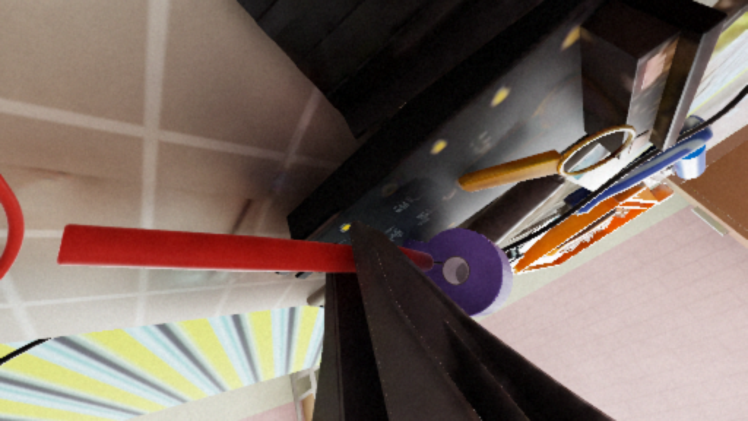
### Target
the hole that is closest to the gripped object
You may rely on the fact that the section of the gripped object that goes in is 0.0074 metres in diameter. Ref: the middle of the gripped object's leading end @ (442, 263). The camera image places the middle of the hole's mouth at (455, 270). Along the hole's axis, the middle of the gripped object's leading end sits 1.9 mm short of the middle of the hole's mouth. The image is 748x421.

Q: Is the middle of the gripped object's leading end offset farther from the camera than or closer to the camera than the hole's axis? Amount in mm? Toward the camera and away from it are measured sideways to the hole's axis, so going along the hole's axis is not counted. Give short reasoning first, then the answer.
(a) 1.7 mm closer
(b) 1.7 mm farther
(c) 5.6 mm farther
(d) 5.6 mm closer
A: Leading end at (442, 263), hole at (455, 270)
Gap along the axis ≈ 1.9 mm
Pushed straight in, it lands at (444, 263)
Its miss has a component of 12.5 px farther from the camera
Scale that way ≈ 2.24 px/mm
Offset = 12.5 / 2.24 = 5.6 mm
Answer: c

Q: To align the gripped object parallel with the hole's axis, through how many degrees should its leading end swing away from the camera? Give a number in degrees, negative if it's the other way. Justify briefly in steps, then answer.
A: Leading end at (442, 263)
50 mm back along its center line: (363, 258)
If it were straight, that would be at (375, 241)
The difference has a component of 6.9 px farther from the camera
At about 2.6 px/mm, that's 6.9 / 2.6 = 2.7 mm
Its back end leans asin(2.7 / 50) = 3° that way, so its leading end points closer to the camera
Answer: 3

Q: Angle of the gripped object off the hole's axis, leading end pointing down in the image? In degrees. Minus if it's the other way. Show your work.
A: Leading end at (442, 263)
50 mm back along its center line: (363, 258)
If it were straight, that would be at (375, 241)
The difference has a component of 20.3 px down in the image
At about 3.36 px/mm, that's 20.3 / 3.36 = 6.0 mm
Its back end leans asin(6.0 / 50) = 7° that way, so its leading end points up in the image
Answer: -7

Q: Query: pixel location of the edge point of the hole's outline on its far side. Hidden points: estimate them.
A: (443, 266)

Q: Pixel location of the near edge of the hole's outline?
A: (468, 274)

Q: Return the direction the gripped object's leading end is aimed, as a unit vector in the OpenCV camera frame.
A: [0.66, 0.16, 0.73]

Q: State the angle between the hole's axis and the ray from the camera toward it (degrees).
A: 21

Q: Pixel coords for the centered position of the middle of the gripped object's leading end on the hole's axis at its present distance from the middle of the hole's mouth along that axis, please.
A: (453, 269)
